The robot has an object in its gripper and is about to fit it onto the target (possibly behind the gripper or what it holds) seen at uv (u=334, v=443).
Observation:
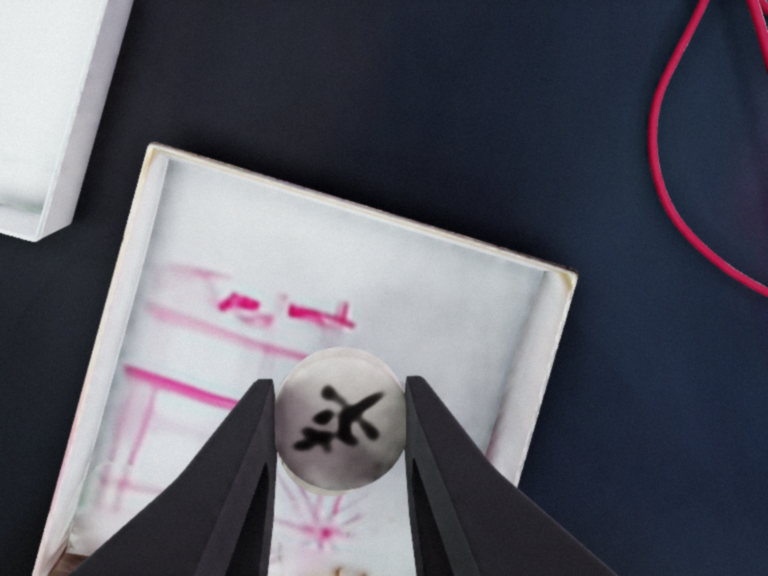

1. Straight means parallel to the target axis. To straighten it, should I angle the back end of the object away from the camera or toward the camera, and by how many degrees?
Away from the camera, 2.3 degrees
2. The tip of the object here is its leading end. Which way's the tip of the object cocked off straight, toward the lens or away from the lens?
Away
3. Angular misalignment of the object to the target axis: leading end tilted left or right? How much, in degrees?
right, 6.3 deg
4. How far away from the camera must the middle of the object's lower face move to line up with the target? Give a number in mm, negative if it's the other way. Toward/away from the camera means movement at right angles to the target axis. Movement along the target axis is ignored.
12
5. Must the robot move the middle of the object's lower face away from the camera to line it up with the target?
yes
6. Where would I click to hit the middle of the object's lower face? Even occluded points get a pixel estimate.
(341, 409)
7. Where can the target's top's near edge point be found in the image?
(317, 390)
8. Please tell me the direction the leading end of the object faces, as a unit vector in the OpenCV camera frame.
[-0.07, -0.07, 1.00]
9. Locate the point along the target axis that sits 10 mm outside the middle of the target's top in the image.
(339, 459)
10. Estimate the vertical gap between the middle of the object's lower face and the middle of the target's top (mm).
15 mm
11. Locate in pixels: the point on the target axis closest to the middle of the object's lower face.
(342, 468)
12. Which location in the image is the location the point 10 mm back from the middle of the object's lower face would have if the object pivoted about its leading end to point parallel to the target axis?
(347, 424)
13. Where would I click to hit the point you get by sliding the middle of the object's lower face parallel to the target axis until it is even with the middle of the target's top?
(334, 390)
